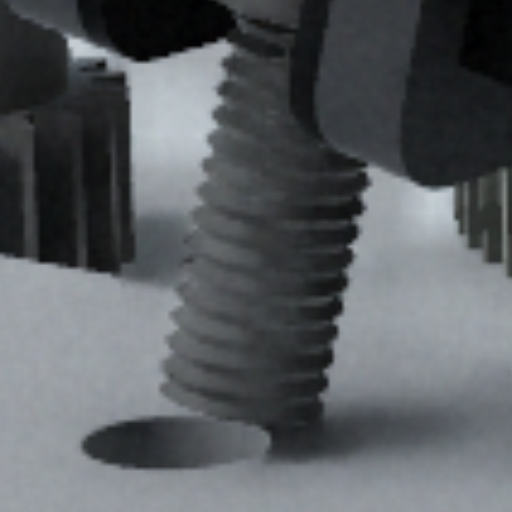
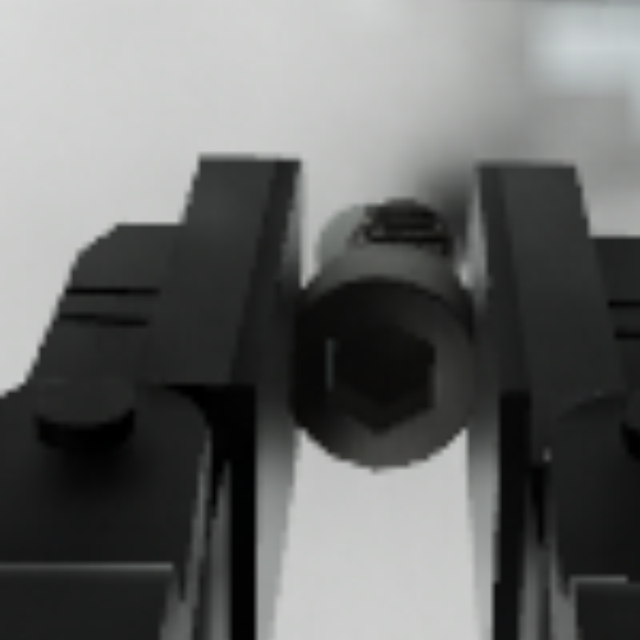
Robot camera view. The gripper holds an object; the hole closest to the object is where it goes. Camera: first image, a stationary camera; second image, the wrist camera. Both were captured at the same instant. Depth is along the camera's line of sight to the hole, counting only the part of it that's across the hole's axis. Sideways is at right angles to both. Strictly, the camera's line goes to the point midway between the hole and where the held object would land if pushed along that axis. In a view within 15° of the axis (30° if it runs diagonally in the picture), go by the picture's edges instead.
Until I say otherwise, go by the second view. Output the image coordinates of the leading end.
(401,251)

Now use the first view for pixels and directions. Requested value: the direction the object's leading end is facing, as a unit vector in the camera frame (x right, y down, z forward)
[-0.19, 0.94, 0.29]

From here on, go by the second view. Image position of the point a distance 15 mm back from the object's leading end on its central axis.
(390,311)

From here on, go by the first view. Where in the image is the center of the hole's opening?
(176,440)

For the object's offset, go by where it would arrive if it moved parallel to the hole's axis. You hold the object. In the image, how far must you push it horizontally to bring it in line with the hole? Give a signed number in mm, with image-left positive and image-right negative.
+3.1 mm

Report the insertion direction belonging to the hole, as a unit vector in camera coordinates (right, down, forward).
[0.03, 0.95, 0.32]

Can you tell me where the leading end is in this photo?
(239,401)

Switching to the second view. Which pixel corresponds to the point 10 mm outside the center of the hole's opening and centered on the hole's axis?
(343,317)

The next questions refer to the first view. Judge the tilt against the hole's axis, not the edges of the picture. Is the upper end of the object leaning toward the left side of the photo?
No

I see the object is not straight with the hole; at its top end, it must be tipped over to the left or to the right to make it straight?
It must be tipped to the left.

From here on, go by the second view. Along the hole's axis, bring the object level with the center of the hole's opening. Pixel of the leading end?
(406,240)

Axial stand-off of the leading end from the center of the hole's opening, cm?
0.19 cm

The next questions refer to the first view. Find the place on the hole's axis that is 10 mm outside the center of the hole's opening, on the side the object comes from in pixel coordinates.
(169,244)

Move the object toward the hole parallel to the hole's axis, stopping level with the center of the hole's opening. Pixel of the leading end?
(240,438)

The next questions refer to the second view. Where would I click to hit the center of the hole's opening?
(374,259)

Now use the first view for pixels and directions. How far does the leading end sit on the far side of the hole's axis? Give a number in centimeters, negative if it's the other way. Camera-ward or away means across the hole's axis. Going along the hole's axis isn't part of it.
-0.01

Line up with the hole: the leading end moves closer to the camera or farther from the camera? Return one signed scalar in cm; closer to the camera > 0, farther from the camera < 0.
-0.01

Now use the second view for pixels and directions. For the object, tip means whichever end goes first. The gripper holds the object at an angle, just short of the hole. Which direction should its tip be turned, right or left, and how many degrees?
Right, 5 degrees
